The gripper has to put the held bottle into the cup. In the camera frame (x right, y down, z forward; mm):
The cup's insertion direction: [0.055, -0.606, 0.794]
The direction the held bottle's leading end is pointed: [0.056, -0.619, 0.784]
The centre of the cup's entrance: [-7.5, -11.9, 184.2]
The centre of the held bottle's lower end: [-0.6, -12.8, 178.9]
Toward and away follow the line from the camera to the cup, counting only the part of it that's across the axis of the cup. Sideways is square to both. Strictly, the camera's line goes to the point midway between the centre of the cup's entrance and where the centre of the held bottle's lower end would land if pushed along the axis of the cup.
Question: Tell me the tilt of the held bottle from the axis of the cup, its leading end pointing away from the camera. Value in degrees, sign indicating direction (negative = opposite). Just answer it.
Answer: -1

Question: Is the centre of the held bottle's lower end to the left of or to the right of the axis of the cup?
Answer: Right

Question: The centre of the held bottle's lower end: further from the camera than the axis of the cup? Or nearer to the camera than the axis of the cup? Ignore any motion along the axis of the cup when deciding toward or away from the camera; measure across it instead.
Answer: Nearer
